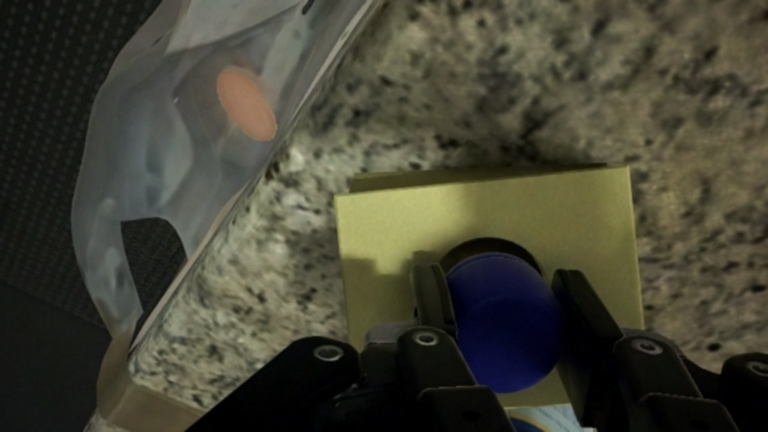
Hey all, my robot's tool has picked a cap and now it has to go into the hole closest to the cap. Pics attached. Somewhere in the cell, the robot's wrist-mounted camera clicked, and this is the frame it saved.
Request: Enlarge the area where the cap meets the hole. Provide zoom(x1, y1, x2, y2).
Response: zoom(420, 140, 670, 390)
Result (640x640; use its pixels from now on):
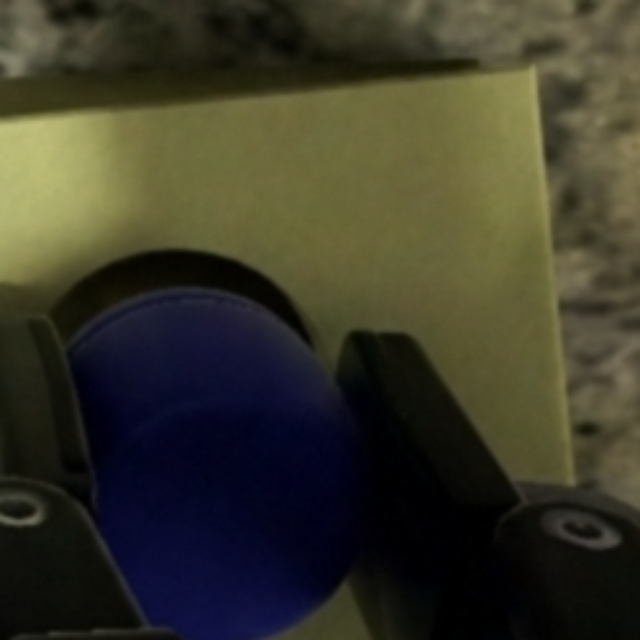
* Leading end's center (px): (176, 413)
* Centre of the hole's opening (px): (175, 408)
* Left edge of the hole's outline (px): (16, 405)
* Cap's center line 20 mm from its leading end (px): (214, 507)
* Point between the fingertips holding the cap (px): (185, 415)
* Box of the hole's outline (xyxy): [16, 248, 339, 567]
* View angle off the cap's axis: 28°
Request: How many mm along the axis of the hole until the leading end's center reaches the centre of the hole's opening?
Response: Unclear from nearly end-on: roughly 0 to 13 mm. A look from the side would help.
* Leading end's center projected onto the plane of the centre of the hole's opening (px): (174, 406)
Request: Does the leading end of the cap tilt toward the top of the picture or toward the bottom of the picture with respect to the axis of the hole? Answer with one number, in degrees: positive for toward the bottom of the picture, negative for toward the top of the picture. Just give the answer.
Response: -17
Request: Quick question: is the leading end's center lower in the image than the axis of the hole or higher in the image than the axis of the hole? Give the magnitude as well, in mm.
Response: Higher, 0.2 mm
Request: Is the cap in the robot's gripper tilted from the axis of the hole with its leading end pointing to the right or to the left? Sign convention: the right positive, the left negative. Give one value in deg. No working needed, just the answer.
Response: -7
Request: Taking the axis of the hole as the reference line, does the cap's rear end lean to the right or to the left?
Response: Right
